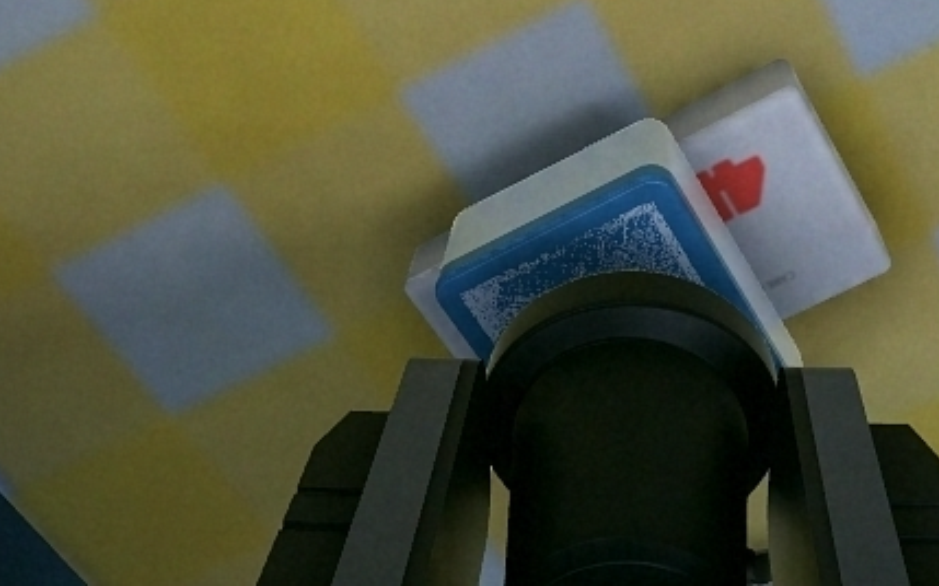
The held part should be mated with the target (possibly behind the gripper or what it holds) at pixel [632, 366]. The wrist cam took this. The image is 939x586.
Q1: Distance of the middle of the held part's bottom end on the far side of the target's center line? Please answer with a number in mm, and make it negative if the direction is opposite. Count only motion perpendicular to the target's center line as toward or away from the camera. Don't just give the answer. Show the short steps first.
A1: Leading end at [631, 388], target at [632, 366]
Gap along the axis ≈ 13.3 mm
Pushed straight on, it lands at [631, 320]
Its miss has a component of 46.0 px to the near side
Scale that way ≈ 7.13 px/mm
Offset = 46.0 / 7.13 = 6.5 mm
Answer: -6.5
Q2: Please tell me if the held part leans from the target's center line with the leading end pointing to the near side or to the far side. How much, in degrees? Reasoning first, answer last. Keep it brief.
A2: If it were straight, the held part would be seen about 36° from end-on
It's seen about 38° from end-on
Its back end leans 38 - 36 = 2° to the far side, so its leading end points to the near side
Answer: near side, 2°
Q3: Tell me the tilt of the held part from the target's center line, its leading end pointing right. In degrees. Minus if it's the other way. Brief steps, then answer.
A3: Leading end at [631, 388]
20 mm back along its center line: [627, 524]
If it were straight, that would be at [632, 518]
The difference has a component of 5.1 px left
At about 10.91 px/mm, that's 5.1 / 10.91 = 0.5 mm
Its back end leans asin(0.5 / 20) = 1° that way, so its leading end points right
Answer: 1
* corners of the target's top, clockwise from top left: [421, 286], [662, 166], [828, 440], [606, 538]
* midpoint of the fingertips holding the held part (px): [628, 482]
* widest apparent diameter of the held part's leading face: 291 px
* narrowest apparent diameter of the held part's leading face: 232 px
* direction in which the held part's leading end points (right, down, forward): [-0.01, -0.45, 0.89]
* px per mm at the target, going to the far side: 7.0
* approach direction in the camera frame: [-0.03, -0.41, 0.91]
